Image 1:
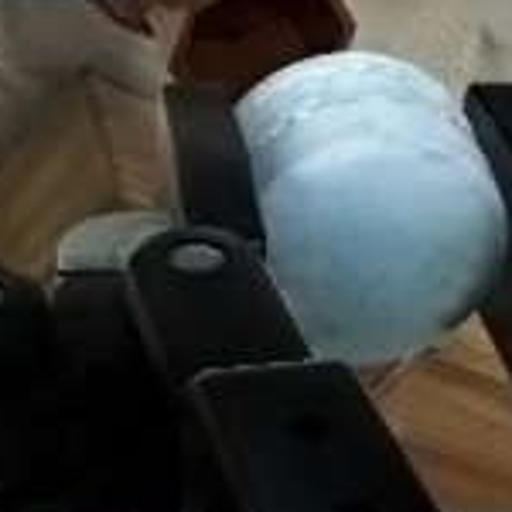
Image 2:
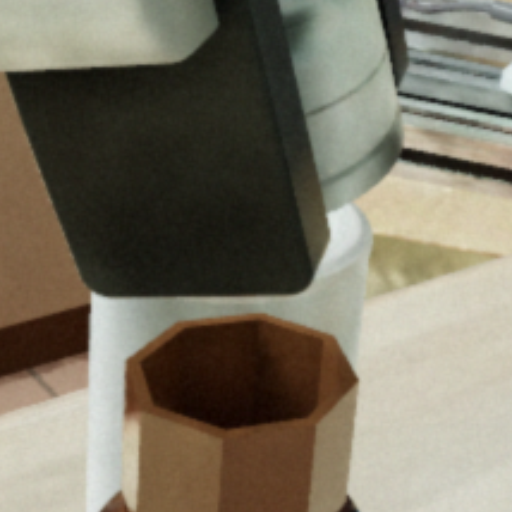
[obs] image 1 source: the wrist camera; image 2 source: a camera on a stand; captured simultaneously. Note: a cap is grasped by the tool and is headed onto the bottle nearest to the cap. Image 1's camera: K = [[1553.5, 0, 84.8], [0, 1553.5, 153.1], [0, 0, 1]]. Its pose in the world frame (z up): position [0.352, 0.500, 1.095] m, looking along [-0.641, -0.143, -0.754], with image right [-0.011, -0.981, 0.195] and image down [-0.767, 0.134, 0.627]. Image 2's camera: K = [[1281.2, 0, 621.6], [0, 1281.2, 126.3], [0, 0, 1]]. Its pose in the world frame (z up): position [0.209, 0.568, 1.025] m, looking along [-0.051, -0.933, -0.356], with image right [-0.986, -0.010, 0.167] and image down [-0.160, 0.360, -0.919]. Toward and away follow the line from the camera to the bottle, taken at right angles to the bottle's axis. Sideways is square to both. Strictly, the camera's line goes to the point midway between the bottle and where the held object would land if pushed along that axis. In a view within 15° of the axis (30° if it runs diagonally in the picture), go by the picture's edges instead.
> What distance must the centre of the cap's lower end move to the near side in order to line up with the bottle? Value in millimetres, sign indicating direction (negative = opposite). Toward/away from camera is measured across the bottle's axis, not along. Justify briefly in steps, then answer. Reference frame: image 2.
Image 2: leading end at (259, 155), bottle at (243, 370)
Image 1: leading end at (339, 167), bottle at (262, 47)
Let g be the gap along the axis, d the offset away from image 2's camera, and s the offset to the right in image 2
s ≈ 0.0 mm
In image 2 it looks 21.6 mm out along the axis: 0.84 g + 0.55 d = 21.6
In image 1 it looks 1.9 mm across the axis (right is positive): 0.98 d - 0.18 s = 1.9
Solving: g = 24.4 mm, d = 1.9 mm
Final answer: 1.9
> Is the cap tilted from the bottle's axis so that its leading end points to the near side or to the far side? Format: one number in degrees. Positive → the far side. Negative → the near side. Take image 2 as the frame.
6
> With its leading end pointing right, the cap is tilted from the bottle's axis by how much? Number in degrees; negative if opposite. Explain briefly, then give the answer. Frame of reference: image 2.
Leading end at (259, 155)
10 mm back along its center line: (242, 69)
If it were straight, that would be at (265, 64)
The difference has a component of 23.3 px left
At about 10.5 px/mm, that's 23.3 / 10.5 = 2.2 mm
Its back end leans asin(2.2 / 10) = 13° that way, so its leading end points right
Final answer: 13
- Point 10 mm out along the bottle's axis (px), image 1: (285, 95)
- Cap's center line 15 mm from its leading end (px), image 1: (365, 237)
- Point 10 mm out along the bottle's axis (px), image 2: (249, 289)
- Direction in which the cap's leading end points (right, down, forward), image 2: [0.03, 0.87, 0.50]
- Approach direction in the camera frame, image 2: [-0.17, 0.92, 0.36]
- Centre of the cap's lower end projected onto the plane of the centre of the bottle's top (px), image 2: (244, 361)
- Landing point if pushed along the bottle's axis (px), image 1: (276, 42)
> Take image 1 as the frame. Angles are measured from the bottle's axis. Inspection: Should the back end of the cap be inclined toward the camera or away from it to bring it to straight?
The back end should be inclined 14° away from the camera.
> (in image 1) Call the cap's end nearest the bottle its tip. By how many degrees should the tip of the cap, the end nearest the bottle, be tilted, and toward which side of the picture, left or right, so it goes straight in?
3° to the left
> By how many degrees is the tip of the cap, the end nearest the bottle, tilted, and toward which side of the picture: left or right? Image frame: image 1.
3° to the right
